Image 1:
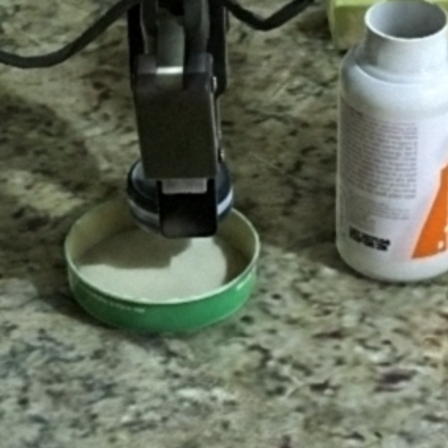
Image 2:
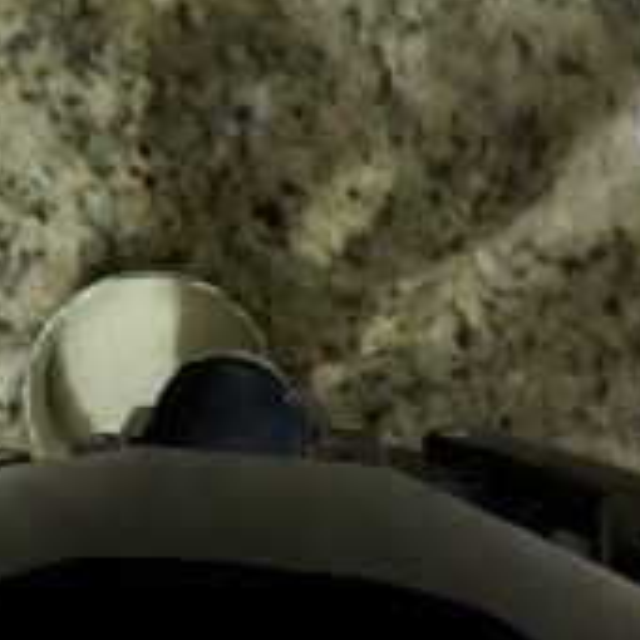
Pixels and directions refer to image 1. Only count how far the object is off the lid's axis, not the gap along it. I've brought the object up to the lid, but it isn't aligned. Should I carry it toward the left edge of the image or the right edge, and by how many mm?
The left edge, 7.2 mm

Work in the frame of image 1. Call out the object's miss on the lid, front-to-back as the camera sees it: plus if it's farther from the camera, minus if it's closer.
+21.1 mm

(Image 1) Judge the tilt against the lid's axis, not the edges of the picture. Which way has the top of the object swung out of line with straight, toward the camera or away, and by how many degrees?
Toward the camera, 4.0°

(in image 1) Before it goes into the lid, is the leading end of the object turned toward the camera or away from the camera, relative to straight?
away
